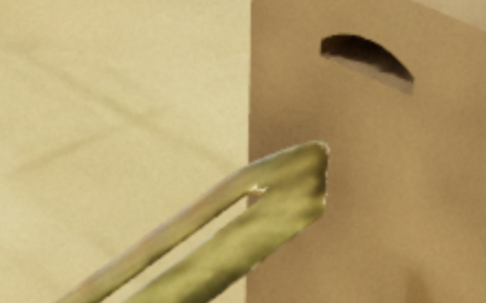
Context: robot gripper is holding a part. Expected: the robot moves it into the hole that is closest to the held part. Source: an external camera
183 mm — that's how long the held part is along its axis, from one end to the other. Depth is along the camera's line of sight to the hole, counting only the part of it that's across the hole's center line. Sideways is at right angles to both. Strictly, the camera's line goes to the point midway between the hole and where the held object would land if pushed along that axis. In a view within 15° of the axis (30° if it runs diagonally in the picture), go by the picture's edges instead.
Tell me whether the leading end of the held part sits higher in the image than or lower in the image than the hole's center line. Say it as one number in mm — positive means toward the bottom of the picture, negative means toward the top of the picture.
5

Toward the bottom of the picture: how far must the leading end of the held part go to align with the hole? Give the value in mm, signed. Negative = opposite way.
-5

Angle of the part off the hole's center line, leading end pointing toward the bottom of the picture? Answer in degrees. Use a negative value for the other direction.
-5.1

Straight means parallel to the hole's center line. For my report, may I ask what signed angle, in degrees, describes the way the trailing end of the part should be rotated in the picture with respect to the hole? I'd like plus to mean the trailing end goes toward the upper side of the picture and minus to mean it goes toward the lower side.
+5.1°

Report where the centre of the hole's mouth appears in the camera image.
[366, 57]

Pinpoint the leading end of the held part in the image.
[324, 144]

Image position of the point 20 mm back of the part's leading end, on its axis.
[181, 258]

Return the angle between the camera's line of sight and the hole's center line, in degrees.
47.0°

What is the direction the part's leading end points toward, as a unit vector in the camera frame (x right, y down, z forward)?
[0.59, -0.47, 0.65]

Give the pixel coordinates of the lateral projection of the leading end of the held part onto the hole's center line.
[306, 94]

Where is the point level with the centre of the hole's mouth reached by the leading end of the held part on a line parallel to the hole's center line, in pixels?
[383, 107]
